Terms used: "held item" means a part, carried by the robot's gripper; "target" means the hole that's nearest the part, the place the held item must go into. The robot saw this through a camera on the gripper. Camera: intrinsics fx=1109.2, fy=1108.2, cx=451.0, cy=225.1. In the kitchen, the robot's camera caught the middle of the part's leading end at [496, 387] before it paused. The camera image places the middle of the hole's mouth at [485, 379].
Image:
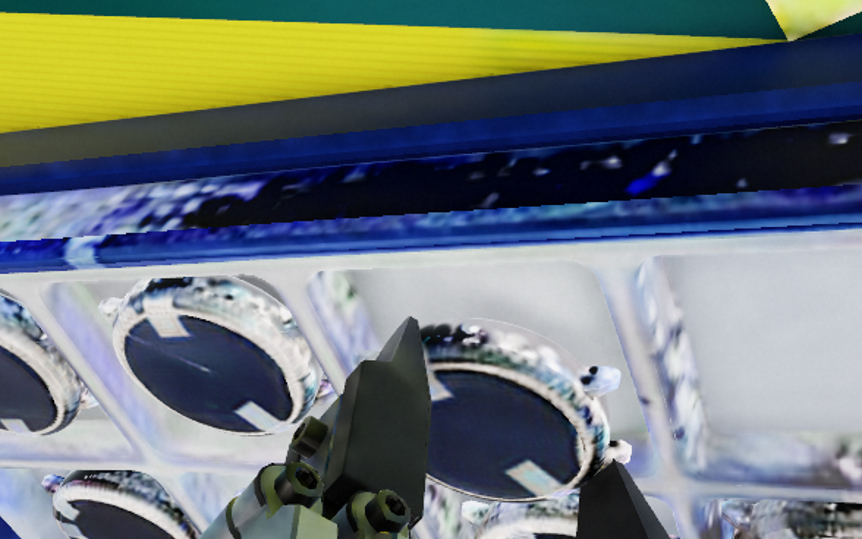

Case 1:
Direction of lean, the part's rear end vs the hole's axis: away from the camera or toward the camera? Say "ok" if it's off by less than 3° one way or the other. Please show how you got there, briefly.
Leading end at [496, 387]
10 mm back along its center line: [484, 429]
If it were straight, that would be at [483, 429]
The difference has a component of 0.6 px toward the camera
At about 3.1 px/mm, that's 0.6 / 3.1 = 0.2 mm
Its rear end leans asin(0.2 / 10) = 1° that way, so its leading end points away from the camera
Answer: ok
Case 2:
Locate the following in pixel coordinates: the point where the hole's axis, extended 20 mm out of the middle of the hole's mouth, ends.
[458, 465]
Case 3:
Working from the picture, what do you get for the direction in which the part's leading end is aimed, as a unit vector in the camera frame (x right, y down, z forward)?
[0.25, -0.67, 0.70]
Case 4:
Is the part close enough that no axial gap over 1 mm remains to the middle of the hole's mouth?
yes
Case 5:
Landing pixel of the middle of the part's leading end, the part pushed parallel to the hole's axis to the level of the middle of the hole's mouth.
[497, 384]
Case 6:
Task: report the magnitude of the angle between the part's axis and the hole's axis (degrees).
1
